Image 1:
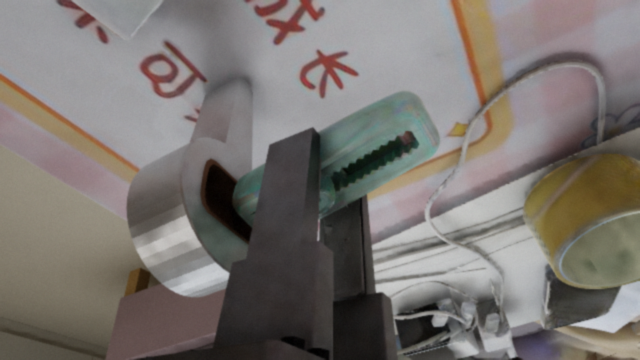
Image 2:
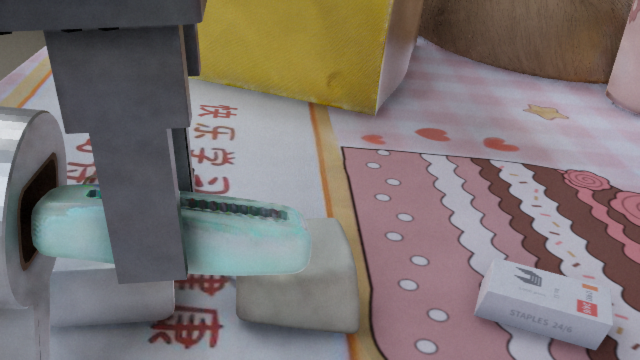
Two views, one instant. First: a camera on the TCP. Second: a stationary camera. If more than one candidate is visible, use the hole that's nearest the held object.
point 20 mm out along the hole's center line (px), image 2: (118,215)
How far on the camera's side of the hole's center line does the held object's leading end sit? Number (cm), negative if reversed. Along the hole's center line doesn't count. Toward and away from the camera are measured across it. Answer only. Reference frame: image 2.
0.57
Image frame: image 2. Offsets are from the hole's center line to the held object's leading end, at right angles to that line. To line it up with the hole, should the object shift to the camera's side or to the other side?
the other side
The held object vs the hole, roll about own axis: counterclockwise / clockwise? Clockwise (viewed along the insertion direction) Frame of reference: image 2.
clockwise
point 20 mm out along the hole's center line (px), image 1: (284,183)
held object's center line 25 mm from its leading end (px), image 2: (138,225)
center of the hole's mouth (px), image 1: (234,205)
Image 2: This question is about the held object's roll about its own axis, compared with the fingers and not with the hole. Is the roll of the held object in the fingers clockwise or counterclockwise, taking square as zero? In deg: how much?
12° clockwise
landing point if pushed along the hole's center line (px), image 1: (245,215)
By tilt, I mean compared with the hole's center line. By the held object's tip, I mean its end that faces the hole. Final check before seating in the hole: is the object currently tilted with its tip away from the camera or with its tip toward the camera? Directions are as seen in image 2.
It is tilted with its tip 5° toward the camera.
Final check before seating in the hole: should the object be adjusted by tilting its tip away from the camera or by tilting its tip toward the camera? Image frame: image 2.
It should be adjusted by tilting its tip 5° away from the camera.
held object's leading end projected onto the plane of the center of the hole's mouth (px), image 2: (32,216)
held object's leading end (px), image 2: (36,216)
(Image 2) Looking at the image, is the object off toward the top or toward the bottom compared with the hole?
It's off toward the bottom of the image.
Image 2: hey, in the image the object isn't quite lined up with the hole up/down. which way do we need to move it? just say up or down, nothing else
up
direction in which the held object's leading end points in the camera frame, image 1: [-0.84, 0.45, 0.32]
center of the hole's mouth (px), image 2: (40,209)
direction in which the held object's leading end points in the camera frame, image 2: [-0.98, -0.10, -0.18]
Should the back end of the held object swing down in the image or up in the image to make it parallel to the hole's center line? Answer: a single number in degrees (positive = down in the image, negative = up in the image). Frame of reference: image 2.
-1
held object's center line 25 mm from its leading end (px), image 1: (305,183)
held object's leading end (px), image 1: (247,214)
